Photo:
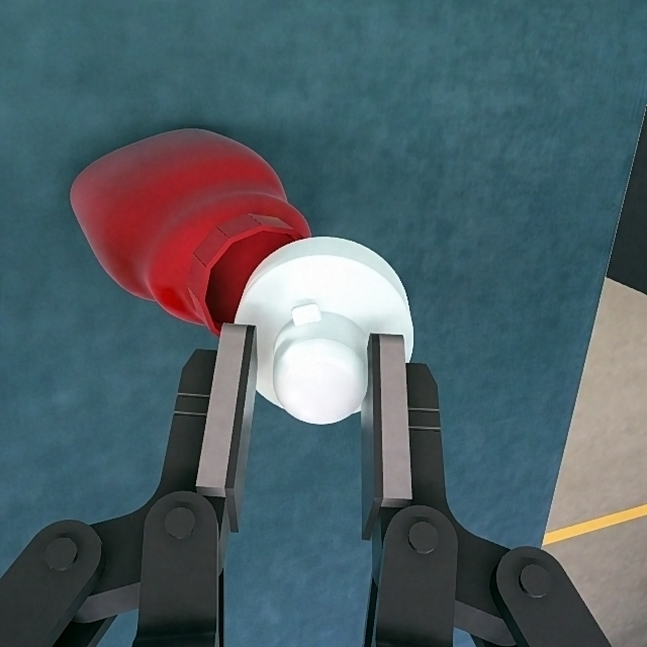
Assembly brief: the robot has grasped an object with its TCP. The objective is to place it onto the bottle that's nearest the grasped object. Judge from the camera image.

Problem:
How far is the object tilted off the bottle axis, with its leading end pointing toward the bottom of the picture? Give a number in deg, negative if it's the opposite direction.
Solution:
-1
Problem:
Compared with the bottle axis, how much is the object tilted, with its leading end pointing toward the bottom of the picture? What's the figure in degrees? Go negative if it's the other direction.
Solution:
-1
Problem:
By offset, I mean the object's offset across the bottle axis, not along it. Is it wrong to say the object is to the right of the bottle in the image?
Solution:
No
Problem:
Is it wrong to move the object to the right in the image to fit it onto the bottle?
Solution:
Yes
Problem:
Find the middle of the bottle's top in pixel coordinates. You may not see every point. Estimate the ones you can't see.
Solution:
(265, 291)
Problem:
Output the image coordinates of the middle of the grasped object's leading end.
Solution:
(324, 316)
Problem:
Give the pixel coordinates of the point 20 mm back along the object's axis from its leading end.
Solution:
(322, 353)
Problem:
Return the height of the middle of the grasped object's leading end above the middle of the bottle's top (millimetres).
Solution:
20.7 mm
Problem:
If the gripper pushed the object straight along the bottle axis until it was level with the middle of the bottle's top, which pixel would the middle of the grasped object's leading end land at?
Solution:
(293, 288)
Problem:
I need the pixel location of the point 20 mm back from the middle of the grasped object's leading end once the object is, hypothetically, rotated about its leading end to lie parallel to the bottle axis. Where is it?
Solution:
(360, 348)
